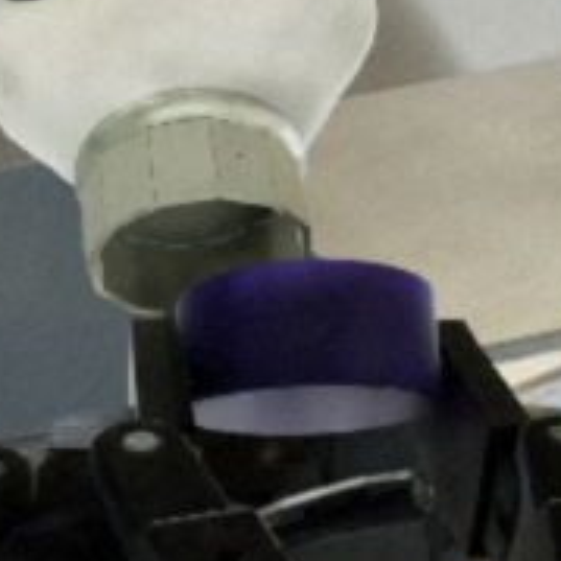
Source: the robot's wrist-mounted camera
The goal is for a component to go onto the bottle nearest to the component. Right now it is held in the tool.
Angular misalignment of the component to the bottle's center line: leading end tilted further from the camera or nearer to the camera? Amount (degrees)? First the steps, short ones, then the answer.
If it were straight, the component would be seen about 61° from end-on
It's seen about 74° from end-on
Its back end leans 74 - 61 = 13° further from the camera, so its leading end points nearer to the camera
Final answer: nearer, 13°

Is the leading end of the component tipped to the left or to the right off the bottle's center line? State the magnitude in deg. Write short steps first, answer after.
Leading end at x=303, y=300
10 mm back along its center line: x=306, y=363
If it were straight, that would be at x=313, y=357
The difference has a component of 7.4 px to the left
At about 6.59 px/mm, that's 7.4 / 6.59 = 1.1 mm
Its back end leans asin(1.1 / 10) = 6° that way, so its leading end points to the right
Final answer: right, 6°

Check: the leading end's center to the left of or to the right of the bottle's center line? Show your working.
Leading end at x=303, y=300, bottle at x=200, y=261
Gap along the axis ≈ 8.7 mm
Pushed straight on, it lands at x=295, y=254
Its miss has a component of 94.4 px to the right
Scale that way ≈ 6.3 px/mm
Offset = 94.4 / 6.3 = 15.0 mm
Final answer: right

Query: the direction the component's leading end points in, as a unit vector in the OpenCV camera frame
[0.01, -0.94, 0.33]

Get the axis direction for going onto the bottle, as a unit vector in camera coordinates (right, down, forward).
[-0.06, -0.83, 0.55]
